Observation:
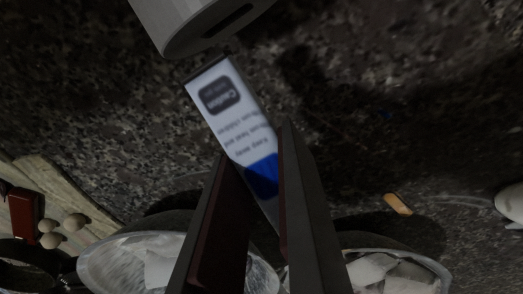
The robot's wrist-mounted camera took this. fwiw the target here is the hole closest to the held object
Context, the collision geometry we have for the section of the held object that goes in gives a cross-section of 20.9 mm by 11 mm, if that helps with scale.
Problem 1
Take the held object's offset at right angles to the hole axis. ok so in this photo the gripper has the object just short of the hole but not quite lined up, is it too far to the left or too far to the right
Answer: too far to the left
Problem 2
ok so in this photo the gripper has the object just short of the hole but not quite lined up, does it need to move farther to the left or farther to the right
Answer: farther to the right
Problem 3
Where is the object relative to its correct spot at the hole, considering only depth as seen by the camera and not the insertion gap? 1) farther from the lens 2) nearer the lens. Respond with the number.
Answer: 2
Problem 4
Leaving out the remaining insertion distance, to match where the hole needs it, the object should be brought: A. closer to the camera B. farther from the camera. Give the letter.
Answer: B
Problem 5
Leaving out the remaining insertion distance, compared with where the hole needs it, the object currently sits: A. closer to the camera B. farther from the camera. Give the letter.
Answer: A
